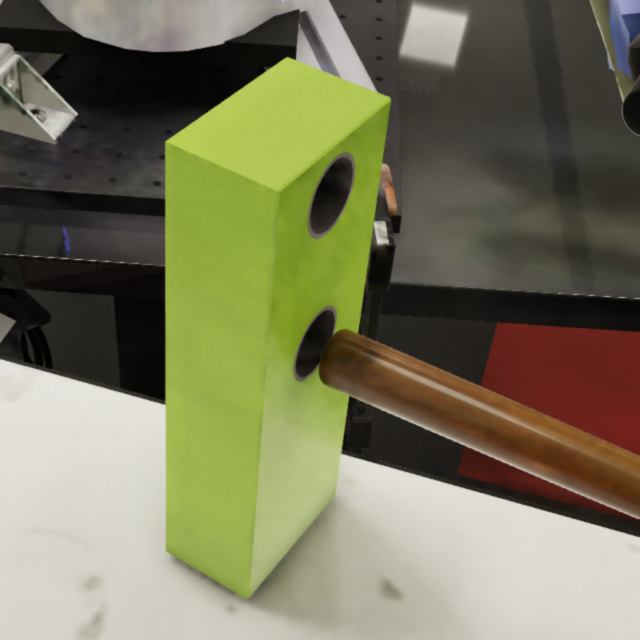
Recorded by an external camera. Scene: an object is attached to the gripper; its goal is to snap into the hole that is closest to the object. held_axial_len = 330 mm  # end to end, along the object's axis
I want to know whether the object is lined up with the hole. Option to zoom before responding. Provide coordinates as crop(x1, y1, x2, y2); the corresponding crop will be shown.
crop(230, 210, 510, 490)
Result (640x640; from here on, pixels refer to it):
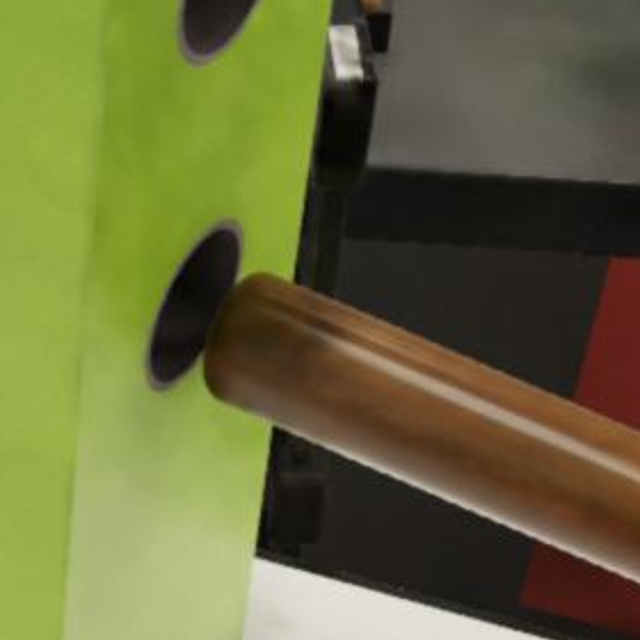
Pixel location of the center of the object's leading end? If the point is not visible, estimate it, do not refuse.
[227, 329]
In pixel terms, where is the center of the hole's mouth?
[195, 305]
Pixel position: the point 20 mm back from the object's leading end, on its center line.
[373, 393]
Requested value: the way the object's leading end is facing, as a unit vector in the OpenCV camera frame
[-0.84, -0.36, 0.40]
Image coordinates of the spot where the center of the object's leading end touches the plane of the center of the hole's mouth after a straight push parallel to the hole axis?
[191, 311]
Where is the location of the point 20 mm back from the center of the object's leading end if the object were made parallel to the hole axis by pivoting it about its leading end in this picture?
[372, 400]
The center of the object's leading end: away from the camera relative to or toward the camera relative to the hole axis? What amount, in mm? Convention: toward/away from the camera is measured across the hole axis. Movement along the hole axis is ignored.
0.3 mm toward
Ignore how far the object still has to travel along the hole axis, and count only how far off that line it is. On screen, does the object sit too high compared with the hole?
No
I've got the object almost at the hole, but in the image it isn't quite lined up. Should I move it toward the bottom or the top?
top
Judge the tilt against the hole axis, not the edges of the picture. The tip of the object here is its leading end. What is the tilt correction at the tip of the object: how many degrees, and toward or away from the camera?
2.9° toward the camera
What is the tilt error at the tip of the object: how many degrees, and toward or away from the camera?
2.9° away from the camera
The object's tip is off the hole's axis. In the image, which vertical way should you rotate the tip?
Up
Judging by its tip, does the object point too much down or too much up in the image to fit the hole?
down
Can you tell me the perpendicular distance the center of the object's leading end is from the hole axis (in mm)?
0.9
